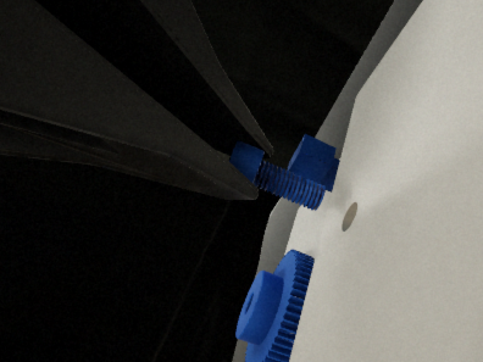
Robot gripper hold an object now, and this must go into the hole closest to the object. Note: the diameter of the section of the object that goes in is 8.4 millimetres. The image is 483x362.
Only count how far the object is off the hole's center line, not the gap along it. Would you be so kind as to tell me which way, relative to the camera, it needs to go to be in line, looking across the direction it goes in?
Toward the camera

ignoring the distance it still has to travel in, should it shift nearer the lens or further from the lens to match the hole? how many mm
nearer the lens, 4.8 mm

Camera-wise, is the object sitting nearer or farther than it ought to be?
farther

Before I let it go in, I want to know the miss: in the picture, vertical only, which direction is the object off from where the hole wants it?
Up
